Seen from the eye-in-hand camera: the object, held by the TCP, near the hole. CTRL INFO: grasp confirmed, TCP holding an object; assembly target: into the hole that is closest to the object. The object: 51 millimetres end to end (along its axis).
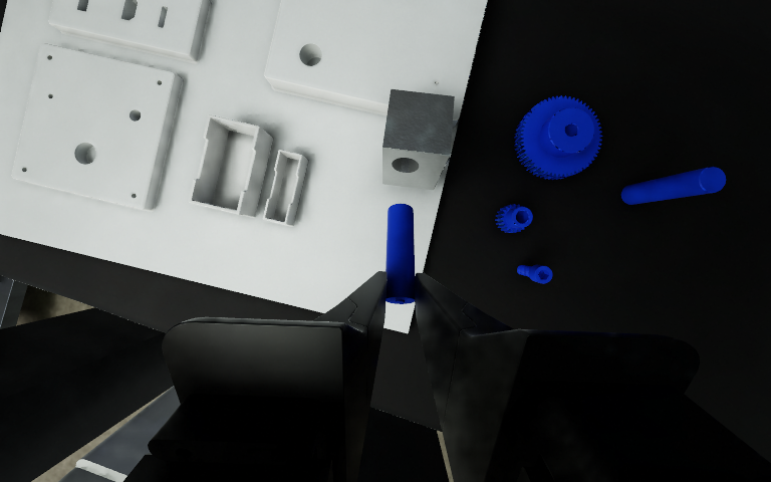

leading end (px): (400, 210)
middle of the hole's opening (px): (405, 165)
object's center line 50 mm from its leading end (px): (399, 301)
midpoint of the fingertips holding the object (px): (398, 282)
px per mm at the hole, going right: 1.6
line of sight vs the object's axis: 56°
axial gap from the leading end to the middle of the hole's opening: 33.4 mm
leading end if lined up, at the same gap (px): (399, 215)
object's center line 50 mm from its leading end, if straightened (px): (389, 302)
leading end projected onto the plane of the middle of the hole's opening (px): (406, 156)

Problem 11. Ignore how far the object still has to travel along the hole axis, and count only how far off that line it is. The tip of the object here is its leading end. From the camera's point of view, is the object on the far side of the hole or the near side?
The near side

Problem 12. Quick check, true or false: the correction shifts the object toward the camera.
False

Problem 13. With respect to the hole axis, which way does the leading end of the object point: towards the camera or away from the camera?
away

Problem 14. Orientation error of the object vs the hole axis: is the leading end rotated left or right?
left

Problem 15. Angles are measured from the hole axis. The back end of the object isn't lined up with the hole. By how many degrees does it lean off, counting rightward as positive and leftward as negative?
+5°
